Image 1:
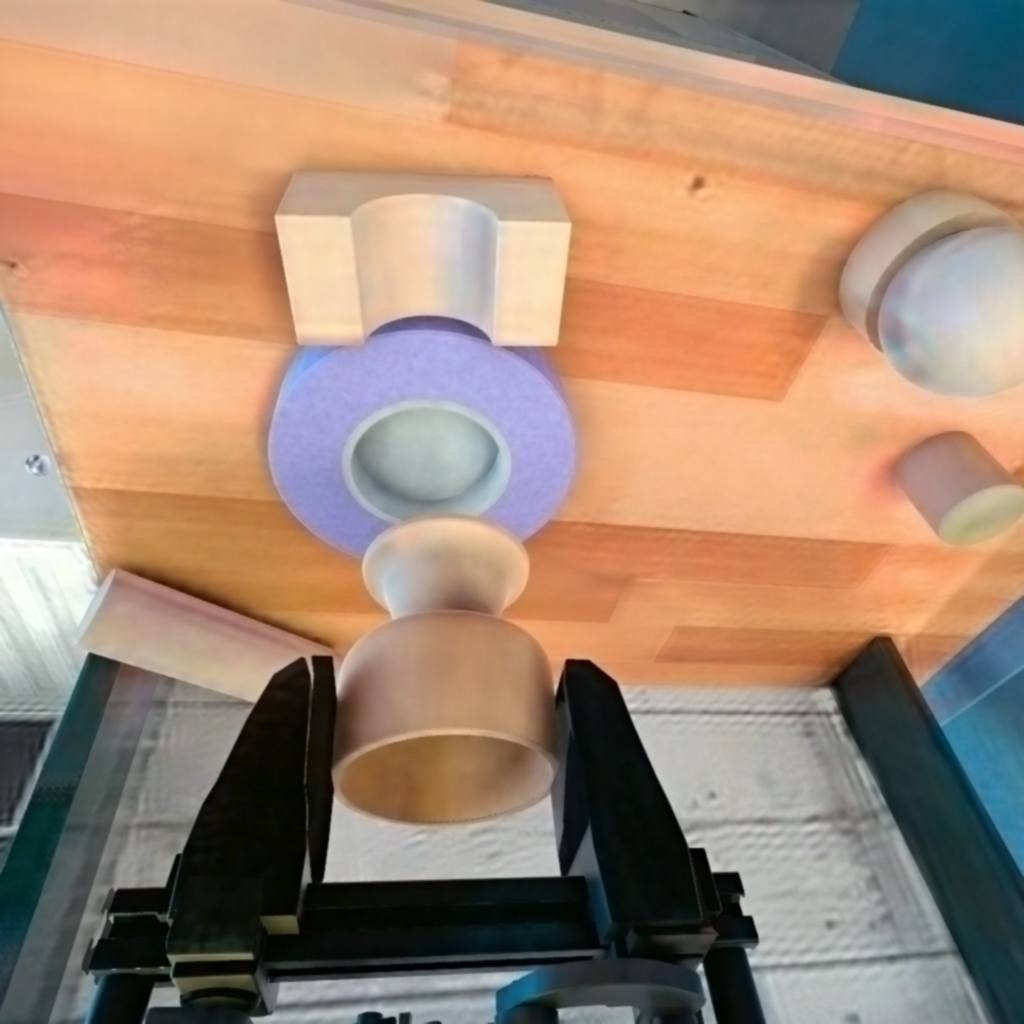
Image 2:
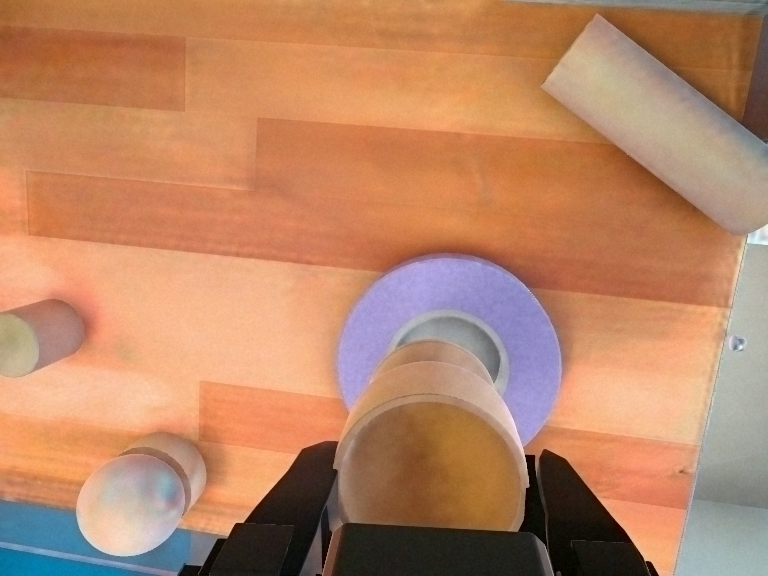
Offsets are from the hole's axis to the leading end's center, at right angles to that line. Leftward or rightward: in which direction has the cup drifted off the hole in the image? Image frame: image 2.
Leftward
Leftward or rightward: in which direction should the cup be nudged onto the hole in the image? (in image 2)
Rightward
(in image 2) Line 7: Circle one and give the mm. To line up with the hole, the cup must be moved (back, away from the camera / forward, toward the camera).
Back, away from the camera, 1.9 mm
